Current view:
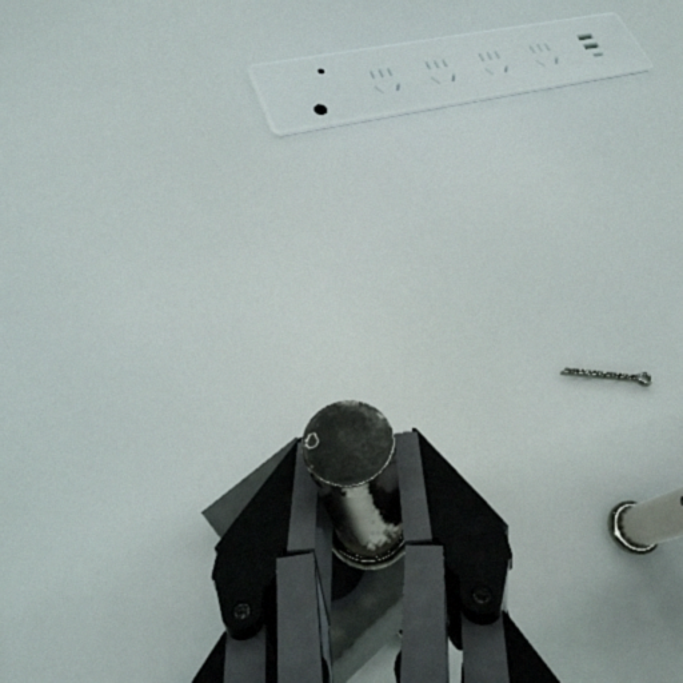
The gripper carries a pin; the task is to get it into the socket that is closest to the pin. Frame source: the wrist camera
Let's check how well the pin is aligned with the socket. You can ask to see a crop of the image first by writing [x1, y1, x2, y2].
[180, 323, 540, 683]
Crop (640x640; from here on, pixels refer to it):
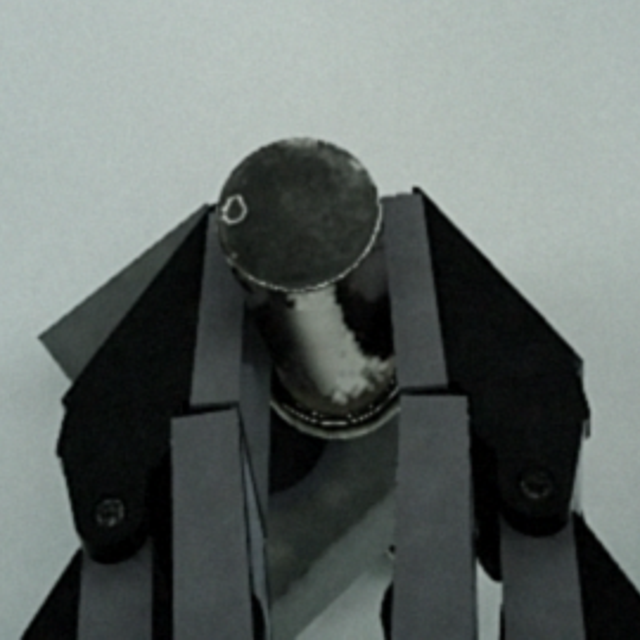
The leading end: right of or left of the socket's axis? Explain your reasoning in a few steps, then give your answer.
Leading end at (337, 359), socket at (259, 421)
Gap along the axis ≈ 33.4 mm
Pushed straight in, it lands at (352, 420)
Its miss has a component of 88.3 px right
Scale that way ≈ 5.32 px/mm
Offset = 88.3 / 5.32 = 16.6 mm
=> Right
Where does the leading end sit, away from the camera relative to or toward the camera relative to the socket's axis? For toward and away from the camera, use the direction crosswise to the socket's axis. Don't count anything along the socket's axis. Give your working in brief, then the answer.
Leading end at (337, 359), socket at (259, 421)
Gap along the axis ≈ 33.4 mm
Pushed straight in, it lands at (352, 420)
Its miss has a component of 32.6 px toward the camera
Scale that way ≈ 5.28 px/mm
Offset = 32.6 / 5.28 = 6.2 mm
=> Toward
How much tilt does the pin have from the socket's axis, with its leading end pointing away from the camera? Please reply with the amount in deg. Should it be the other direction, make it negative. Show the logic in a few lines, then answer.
Leading end at (337, 359)
50 mm back along its center line: (309, 254)
If it were straight, that would be at (305, 228)
The difference has a component of 25.1 px toward the camera
At about 7.07 px/mm, that's 25.1 / 7.07 = 3.6 mm
Its rear end leans asin(3.6 / 50) = 4° that way, so its leading end points away from the camera
=> 4
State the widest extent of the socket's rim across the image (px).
146 px
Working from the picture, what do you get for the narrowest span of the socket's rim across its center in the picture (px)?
138 px
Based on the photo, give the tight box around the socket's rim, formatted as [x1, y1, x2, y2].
[189, 352, 330, 496]
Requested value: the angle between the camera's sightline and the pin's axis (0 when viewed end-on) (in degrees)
16°
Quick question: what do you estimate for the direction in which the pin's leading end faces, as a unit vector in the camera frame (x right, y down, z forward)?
[0.11, 0.51, 0.85]
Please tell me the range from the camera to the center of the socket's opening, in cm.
23.6 cm
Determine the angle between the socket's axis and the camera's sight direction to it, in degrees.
19°
